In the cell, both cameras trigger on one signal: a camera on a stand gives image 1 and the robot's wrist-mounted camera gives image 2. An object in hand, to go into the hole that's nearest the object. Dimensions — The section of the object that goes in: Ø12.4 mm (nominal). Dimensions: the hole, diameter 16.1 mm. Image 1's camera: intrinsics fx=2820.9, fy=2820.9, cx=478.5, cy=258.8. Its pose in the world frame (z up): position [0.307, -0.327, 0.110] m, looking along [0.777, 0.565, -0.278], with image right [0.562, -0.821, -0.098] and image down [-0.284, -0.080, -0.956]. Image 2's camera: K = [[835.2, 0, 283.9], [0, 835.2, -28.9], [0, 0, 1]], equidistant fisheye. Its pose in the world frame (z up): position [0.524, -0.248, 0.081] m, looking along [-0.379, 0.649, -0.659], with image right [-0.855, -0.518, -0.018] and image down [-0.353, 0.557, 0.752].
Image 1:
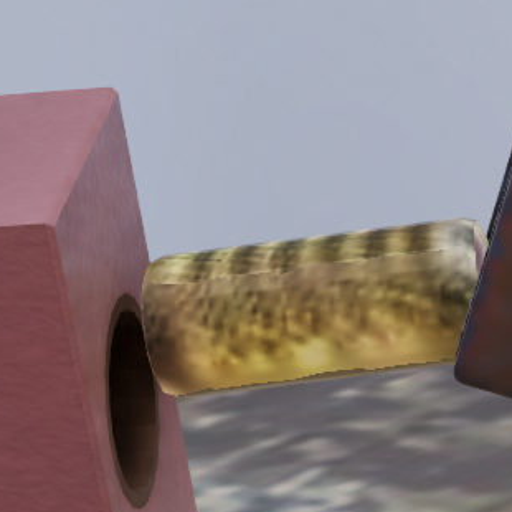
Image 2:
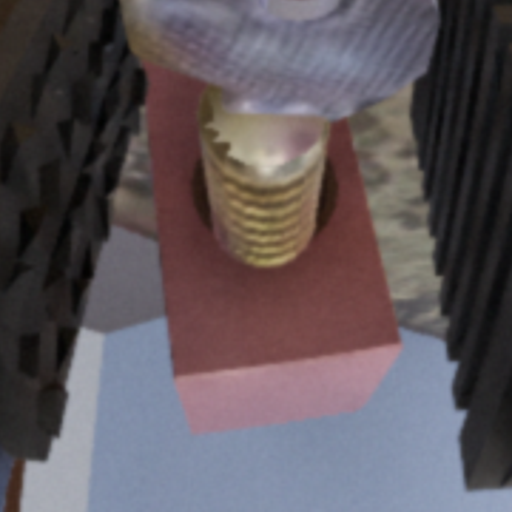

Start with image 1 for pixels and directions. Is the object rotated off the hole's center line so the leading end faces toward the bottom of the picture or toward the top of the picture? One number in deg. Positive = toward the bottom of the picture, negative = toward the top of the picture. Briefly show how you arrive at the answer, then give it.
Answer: Leading end at [154, 329]
20 mm back along its center line: [381, 300]
If it were straight, that would be at [382, 314]
The difference has a component of 14.6 px toward the top of the picture
At about 11.71 px/mm, that's 14.6 / 11.71 = 1.2 mm
Its tail end leans asin(1.2 / 20) = 3° that way, so its leading end points toward the bottom of the picture
Answer: 3
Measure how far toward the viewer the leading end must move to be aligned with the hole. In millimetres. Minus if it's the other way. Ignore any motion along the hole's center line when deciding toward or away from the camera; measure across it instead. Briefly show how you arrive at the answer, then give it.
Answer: Image 1: leading end at [154, 329], hole at [133, 401]
Image 2: leading end at [263, 222], hole at [264, 185]
Let g be the gap along the axis, d the offset away from image 1's camera, and s the offset downward in image 1
s ≈ -6.1 mm
In image 1 it looks 2.2 mm out along the axis: 0.97 g + 0.25 d = 2.2
In image 2 it looks 0.1 mm across the axis (right is positive): -0.96 d + 0.29 s = 0.1
Solving: g = 2.8 mm, d = -1.9 mm
Answer: -1.9
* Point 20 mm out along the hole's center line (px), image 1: [359, 387]
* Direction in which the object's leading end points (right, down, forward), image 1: [-0.98, 0.13, 0.12]
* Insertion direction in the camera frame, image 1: [-0.99, 0.07, 0.12]
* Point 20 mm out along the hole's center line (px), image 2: [269, 102]
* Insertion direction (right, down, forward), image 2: [-0.05, 0.66, 0.75]
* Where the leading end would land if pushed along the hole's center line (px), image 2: [263, 231]
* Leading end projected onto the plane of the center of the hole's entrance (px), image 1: [123, 331]
